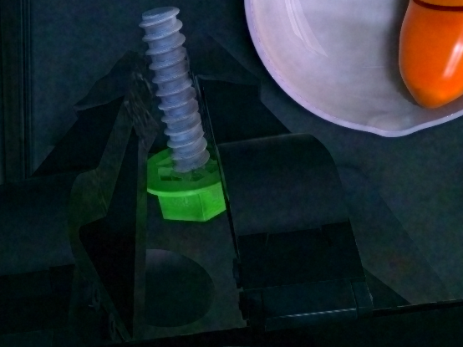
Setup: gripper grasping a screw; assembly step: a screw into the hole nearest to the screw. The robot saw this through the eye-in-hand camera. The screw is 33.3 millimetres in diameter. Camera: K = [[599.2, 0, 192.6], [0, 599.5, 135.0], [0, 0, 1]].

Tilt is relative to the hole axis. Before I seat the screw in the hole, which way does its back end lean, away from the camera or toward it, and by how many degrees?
Away from the camera, by 2 degrees.

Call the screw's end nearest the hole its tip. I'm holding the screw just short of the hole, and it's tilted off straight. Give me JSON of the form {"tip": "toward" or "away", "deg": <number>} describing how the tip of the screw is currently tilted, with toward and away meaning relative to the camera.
{"tip": "toward", "deg": 2}

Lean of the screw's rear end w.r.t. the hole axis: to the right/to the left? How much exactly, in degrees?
21 degrees left

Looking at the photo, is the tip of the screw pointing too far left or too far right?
It's pointing too far right.

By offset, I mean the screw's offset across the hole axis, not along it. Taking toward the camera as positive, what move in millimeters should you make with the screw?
10 mm

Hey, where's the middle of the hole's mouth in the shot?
[160, 285]

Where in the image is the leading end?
[199, 200]

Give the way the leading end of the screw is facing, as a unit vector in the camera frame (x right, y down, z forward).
[0.19, 0.90, 0.39]

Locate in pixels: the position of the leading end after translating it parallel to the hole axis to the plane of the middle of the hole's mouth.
[185, 269]
